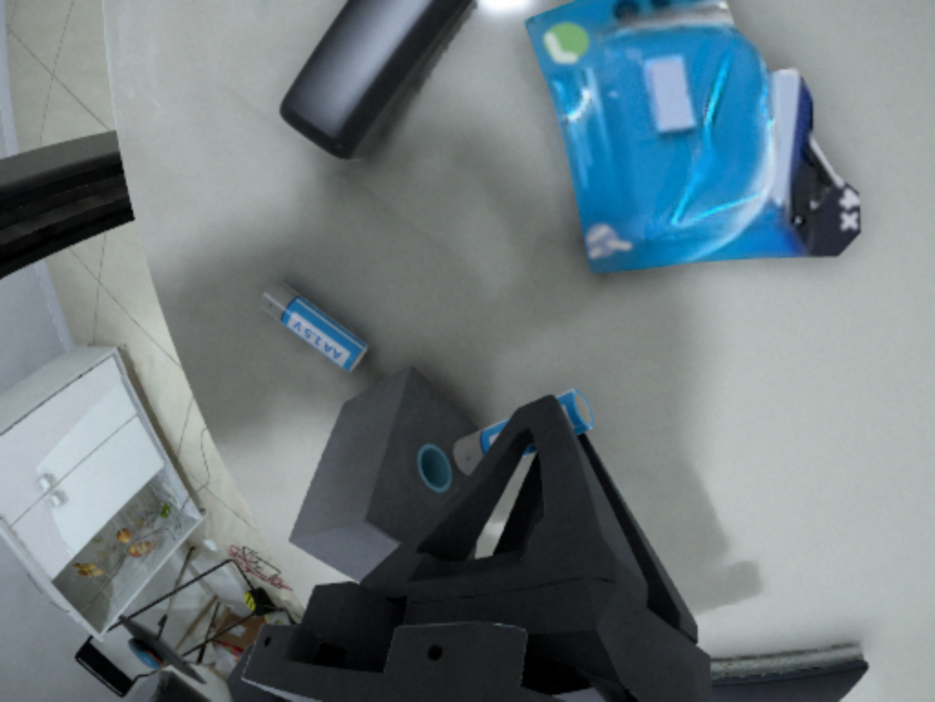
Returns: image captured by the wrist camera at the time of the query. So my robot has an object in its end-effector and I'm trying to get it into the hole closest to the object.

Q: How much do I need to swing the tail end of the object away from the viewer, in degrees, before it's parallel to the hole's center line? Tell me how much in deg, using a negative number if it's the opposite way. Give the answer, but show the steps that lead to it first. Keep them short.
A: If it were straight, the object would be seen about 56° from end-on
It's seen about 54° from end-on
Its tail end leans 56 - 54 = 2° toward the viewer, so its leading end points away from the viewer
=> 2

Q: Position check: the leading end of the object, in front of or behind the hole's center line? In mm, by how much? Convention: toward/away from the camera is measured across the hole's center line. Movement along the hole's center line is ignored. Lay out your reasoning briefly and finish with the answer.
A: Leading end at x=463, y=458, hole at x=435, y=467
Gap along the axis ≈ 6.1 mm
Pushed straight in, it lands at x=450, y=463
Its miss has a component of 15.5 px away from the viewer
Scale that way ≈ 1.65 px/mm
Offset = 15.5 / 1.65 = 9.4 mm
=> Behind, 9.4 mm

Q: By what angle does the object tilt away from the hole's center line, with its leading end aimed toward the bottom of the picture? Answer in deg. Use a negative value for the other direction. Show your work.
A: Leading end at x=463, y=458
50 mm back along its center line: x=583, y=408
If it were straight, that would be at x=585, y=409
The difference has a component of 1.4 px toward the top of the picture
At about 3.16 px/mm, that's 1.4 / 3.16 = 0.4 mm
Its tail end leans asin(0.4 / 50) = 0° that way
=> 0

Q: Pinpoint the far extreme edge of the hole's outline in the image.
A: x=446, y=463

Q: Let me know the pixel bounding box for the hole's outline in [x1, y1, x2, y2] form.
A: [420, 448, 448, 487]

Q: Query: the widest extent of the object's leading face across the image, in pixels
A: 37 px

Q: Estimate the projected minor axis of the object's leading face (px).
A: 22 px

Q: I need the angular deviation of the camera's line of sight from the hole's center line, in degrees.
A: 52°

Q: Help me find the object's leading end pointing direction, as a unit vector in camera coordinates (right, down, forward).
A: [-0.76, 0.42, 0.49]
